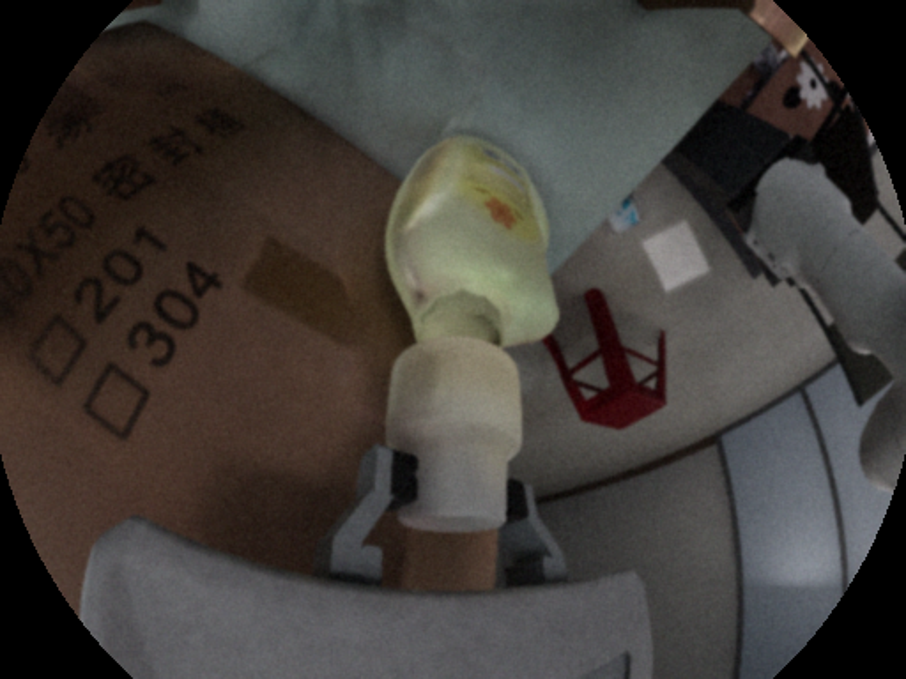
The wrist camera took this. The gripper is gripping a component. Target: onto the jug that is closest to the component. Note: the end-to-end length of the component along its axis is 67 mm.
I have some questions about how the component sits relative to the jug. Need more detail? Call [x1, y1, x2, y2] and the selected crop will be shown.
[280, 100, 770, 590]
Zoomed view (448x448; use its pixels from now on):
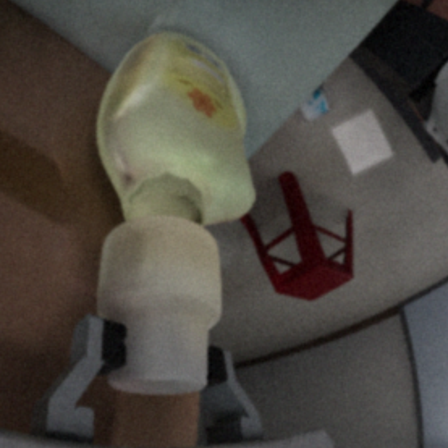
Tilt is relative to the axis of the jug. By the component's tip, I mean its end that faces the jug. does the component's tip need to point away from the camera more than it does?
no
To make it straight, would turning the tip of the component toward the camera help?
Yes
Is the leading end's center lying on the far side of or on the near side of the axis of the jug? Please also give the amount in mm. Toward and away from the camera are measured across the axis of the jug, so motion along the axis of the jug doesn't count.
near side, 18.8 mm
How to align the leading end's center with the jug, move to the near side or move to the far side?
far side
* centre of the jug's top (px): (164, 218)
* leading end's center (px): (160, 252)
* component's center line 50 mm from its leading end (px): (158, 348)
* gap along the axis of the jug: 37.7 mm
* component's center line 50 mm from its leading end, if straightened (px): (150, 350)
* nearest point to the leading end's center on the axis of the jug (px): (158, 270)
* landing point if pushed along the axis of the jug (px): (165, 198)
